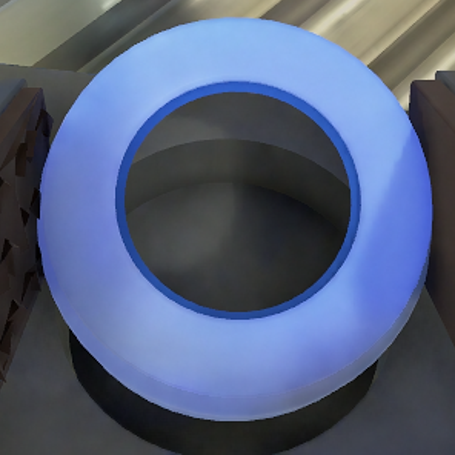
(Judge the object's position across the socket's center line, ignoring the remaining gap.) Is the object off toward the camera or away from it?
away

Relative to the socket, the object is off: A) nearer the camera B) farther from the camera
B

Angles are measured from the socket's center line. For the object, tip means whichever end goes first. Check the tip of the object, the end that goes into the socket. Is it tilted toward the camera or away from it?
Away from it

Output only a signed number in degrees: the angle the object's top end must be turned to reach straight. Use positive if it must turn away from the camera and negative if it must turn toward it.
15

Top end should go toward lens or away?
away
